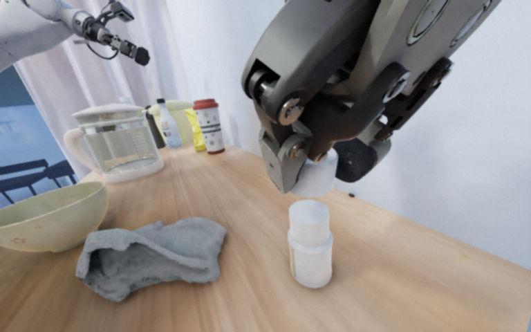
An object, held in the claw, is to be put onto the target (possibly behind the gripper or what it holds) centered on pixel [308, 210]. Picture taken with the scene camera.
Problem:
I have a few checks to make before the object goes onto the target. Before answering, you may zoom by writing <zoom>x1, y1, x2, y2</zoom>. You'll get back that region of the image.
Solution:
<zoom>250, 160, 370, 280</zoom>
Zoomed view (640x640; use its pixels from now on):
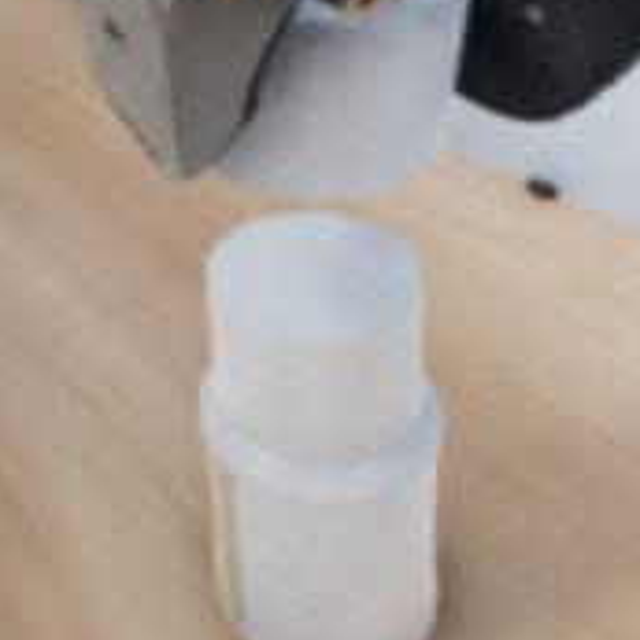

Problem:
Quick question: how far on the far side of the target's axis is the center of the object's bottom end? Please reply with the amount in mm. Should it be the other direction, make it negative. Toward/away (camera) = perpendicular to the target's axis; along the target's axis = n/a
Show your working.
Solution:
Leading end at (302, 114), target at (311, 270)
Gap along the axis ≈ 29.0 mm
Pushed straight on, it lands at (309, 287)
Its miss has a component of 17.4 px to the near side
Scale that way ≈ 4.09 px/mm
Offset = 17.4 / 4.09 = 4.3 mm
Answer: -4.3

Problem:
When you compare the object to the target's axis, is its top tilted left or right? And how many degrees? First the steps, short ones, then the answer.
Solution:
Leading end at (302, 114)
10 mm back along its center line: (307, 52)
If it were straight, that would be at (299, 47)
The difference has a component of 7.3 px right
At about 7.75 px/mm, that's 7.3 / 7.75 = 0.9 mm
Its top leans asin(0.9 / 10) = 5° that way, so its leading end points left
Answer: right, 5 deg

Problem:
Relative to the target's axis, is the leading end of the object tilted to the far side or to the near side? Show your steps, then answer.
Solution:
Leading end at (302, 114)
10 mm back along its center line: (307, 52)
If it were straight, that would be at (299, 47)
The difference has a component of 3.8 px to the near side
At about 2.92 px/mm, that's 3.8 / 2.92 = 1.3 mm
Its top leans asin(1.3 / 10) = 7° that way, so its leading end points to the far side
Answer: far side
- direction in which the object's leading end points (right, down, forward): [0.06, 0.87, 0.49]
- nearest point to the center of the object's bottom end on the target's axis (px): (304, 100)
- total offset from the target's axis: 4.3 mm
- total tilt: 9 deg
